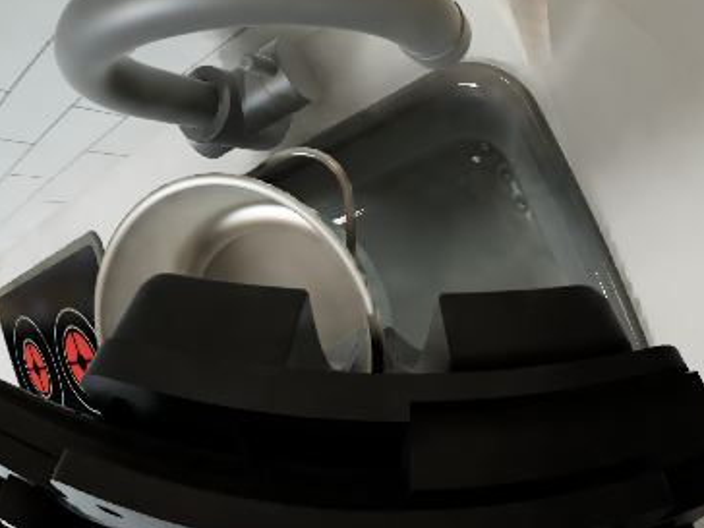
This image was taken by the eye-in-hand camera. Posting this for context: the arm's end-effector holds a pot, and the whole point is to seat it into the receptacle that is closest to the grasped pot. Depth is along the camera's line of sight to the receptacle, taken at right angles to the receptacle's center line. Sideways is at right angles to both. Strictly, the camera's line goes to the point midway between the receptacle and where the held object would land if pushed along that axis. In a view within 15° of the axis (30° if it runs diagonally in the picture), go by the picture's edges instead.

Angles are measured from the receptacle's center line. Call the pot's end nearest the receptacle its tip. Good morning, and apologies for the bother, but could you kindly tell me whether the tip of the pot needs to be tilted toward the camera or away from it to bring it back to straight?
Toward

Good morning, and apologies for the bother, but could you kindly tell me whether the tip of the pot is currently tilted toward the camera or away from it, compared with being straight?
Away

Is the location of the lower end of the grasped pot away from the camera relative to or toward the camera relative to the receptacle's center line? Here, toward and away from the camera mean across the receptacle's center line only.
Away

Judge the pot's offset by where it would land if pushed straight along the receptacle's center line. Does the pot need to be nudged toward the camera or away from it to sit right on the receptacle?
Toward it
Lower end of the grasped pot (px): (273, 320)
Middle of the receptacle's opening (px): (342, 331)
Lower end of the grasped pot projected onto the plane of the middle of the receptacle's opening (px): (296, 310)
